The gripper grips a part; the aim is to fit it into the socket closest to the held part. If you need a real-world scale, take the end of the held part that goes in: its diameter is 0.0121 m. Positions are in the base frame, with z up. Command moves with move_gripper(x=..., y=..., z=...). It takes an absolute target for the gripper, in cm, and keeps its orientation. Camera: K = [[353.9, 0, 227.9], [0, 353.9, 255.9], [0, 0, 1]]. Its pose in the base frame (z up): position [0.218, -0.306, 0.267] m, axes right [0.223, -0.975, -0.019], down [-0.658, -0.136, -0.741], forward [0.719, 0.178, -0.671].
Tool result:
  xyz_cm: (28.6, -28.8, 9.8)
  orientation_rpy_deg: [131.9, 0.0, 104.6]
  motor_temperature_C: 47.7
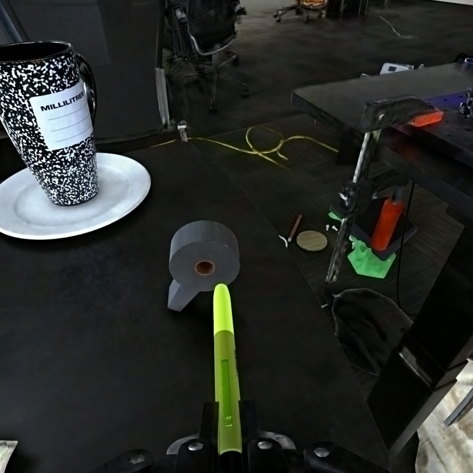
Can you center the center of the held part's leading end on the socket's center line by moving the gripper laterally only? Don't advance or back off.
move_gripper(x=28.3, y=-27.7, z=10.2)
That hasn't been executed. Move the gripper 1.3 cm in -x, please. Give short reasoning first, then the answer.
Now at (28.6, -28.8, 9.8)
Move by (-1.3, 0.0, 0.0)
x: 28.6 - 1.3 = 27.3
y: -28.8 + 0.0 = -28.8
z: 9.8 + 0.0 = 9.8
So: move_gripper(x=27.3, y=-28.8, z=9.8)
